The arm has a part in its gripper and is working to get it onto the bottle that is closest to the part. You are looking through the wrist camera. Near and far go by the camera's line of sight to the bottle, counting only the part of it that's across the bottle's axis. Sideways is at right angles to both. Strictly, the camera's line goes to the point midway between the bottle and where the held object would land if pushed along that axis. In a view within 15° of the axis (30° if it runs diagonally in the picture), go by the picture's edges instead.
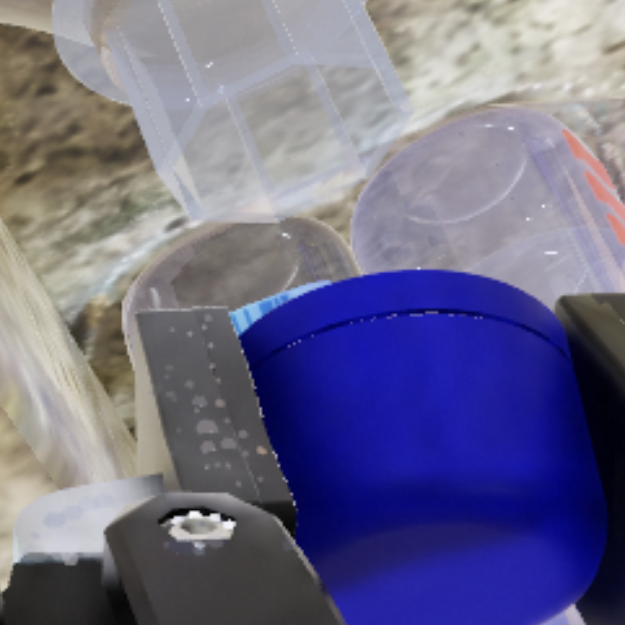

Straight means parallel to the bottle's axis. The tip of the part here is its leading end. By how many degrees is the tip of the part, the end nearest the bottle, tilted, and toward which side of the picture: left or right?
11° to the right
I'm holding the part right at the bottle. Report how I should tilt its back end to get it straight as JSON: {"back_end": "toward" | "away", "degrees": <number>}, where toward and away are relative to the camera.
{"back_end": "away", "degrees": 6}
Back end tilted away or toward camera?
toward
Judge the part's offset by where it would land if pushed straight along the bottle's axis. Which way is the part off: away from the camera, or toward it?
away
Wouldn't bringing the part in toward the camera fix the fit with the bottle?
Yes
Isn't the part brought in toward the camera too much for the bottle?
No
